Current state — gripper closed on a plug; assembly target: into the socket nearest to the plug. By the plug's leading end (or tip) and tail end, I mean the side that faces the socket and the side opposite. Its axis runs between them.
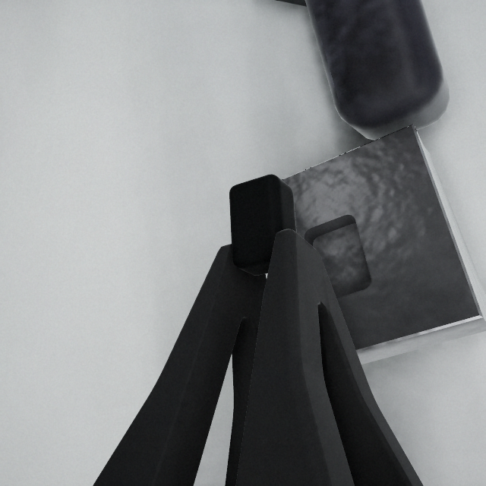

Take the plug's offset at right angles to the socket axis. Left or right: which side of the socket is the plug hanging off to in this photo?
left
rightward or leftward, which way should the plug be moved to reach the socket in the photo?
rightward
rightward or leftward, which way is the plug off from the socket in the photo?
leftward
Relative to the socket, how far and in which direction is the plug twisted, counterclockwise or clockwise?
It's twisted 8° clockwise.
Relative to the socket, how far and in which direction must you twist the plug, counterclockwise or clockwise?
Twist it 8° counterclockwise.
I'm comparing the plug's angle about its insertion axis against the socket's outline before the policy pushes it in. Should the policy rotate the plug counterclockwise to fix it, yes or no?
Yes.
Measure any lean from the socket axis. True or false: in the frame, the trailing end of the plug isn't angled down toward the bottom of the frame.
False
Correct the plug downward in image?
No
